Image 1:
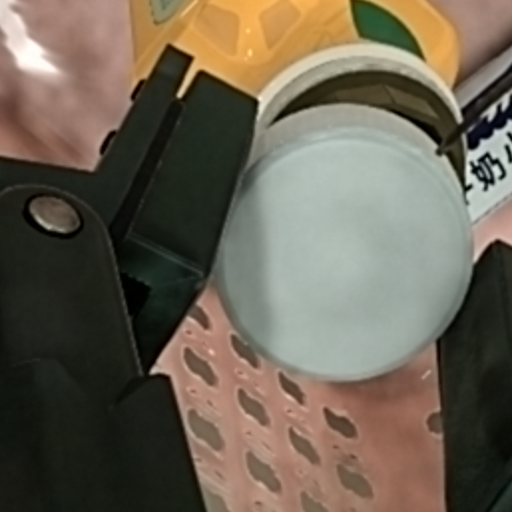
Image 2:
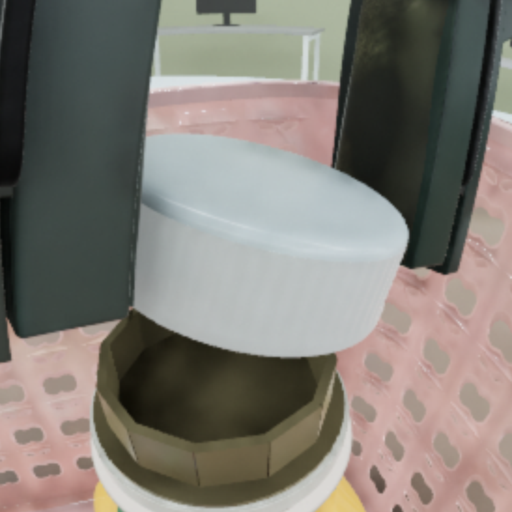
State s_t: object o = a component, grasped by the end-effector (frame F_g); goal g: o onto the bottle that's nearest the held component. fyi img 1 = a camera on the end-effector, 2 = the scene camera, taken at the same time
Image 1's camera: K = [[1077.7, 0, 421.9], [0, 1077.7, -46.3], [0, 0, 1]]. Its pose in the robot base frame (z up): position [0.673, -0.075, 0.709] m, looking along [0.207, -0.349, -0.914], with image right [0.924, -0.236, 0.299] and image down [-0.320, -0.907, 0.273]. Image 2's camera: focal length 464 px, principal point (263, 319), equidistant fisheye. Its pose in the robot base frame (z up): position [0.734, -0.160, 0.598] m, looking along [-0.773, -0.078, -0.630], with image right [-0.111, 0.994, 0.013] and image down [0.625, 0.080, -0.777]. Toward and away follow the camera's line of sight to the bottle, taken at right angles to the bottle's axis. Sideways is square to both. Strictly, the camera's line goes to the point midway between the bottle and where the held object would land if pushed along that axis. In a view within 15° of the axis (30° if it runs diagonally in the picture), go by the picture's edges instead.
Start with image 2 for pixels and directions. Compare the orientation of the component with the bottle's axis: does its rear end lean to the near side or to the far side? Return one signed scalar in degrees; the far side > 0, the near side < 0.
4
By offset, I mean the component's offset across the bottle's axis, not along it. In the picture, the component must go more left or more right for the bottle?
More left
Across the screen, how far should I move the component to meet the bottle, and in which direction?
4.3 mm to the left
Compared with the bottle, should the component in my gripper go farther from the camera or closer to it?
It should go closer to the camera.
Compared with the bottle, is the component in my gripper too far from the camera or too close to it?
It's too far from the camera.
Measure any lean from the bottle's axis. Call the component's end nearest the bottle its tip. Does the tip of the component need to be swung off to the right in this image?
Yes.
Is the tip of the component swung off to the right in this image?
No.
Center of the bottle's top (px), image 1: (373, 196)
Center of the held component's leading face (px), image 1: (340, 227)
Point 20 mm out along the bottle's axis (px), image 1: (408, 260)
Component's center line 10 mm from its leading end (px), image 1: (344, 250)
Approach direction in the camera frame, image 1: [-0.30, -0.27, 0.91]
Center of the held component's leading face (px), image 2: (242, 264)
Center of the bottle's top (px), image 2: (214, 351)
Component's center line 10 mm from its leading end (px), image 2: (261, 196)
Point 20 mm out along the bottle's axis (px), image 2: (205, 218)
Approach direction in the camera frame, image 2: [-0.01, 0.78, 0.63]
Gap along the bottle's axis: 9.7 mm
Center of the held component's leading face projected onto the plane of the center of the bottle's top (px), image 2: (243, 320)
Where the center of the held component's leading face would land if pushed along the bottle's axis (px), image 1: (327, 197)
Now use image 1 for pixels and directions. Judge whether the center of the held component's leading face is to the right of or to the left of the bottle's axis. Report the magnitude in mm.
6.8 mm left
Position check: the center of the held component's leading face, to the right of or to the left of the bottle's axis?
Left
